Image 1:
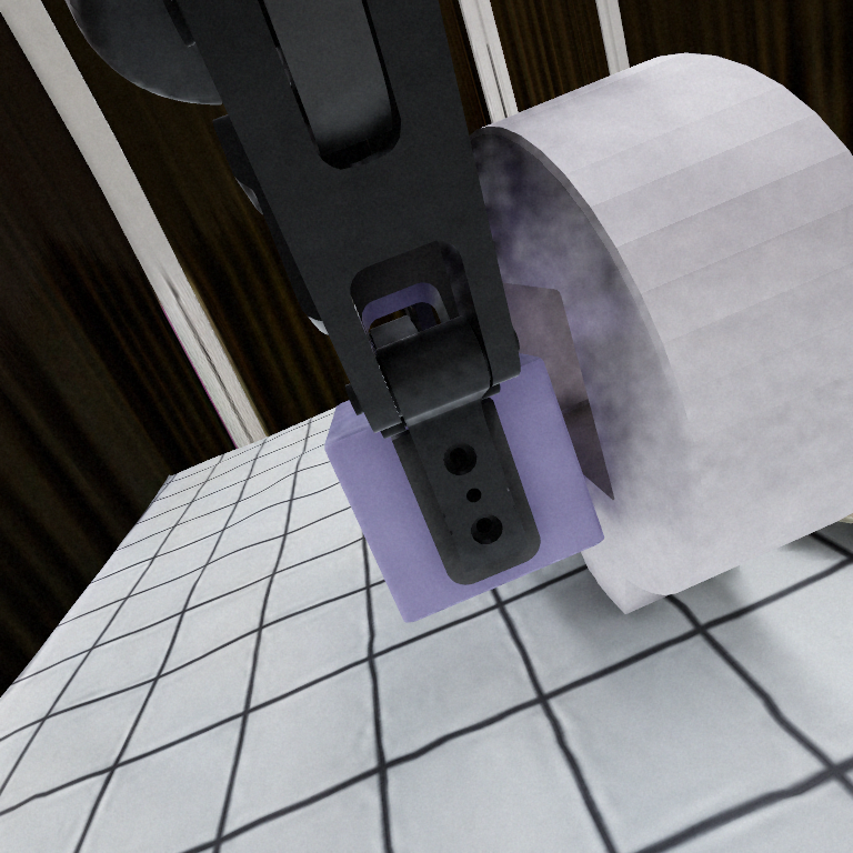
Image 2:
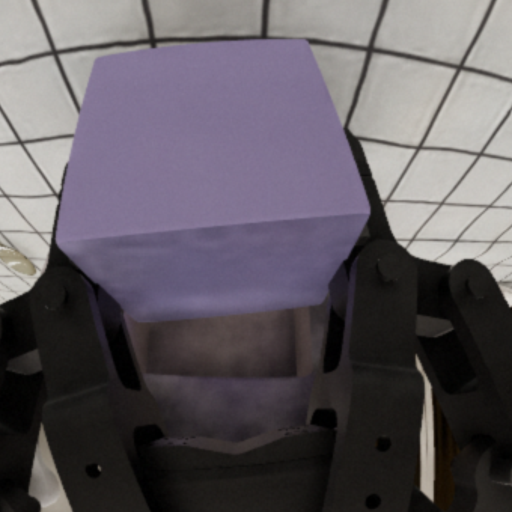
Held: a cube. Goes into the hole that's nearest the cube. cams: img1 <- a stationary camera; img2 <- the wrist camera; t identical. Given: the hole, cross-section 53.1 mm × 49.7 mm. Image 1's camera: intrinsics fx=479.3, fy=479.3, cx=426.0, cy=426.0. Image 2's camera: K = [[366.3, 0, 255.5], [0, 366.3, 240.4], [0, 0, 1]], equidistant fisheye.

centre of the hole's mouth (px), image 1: (540, 377)
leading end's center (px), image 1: (538, 428)
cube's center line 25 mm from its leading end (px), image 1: (453, 465)
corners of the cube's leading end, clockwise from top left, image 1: (485, 343), (545, 355), (608, 542), (533, 474)
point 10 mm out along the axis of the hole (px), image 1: (504, 392)
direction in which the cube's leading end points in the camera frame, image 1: [0.92, -0.39, 0.03]
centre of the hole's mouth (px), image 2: (215, 289)
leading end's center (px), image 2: (221, 238)
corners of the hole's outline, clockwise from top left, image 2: (137, 214), (303, 215), (312, 376), (117, 371)
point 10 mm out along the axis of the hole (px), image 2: (213, 276)
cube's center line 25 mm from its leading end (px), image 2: (216, 189)
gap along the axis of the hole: 4 mm
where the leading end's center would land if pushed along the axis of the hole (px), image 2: (222, 245)
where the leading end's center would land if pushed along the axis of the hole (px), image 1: (552, 422)
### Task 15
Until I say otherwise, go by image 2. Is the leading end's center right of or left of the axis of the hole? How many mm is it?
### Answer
4 mm right
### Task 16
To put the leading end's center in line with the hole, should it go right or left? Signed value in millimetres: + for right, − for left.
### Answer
-4
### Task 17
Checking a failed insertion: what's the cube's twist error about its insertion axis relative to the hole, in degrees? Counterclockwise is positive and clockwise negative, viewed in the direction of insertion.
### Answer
7°
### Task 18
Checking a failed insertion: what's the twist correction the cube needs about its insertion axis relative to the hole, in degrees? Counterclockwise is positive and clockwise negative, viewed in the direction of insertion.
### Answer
-7°
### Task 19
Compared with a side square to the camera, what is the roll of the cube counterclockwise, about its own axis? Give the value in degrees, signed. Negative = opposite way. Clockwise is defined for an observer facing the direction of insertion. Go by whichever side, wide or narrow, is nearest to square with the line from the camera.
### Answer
-1
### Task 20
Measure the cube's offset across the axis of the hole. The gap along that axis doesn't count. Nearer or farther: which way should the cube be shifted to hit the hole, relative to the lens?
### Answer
Nearer
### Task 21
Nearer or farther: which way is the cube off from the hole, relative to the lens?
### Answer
Farther
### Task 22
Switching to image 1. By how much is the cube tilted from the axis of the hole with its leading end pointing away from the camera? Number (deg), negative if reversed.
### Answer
0
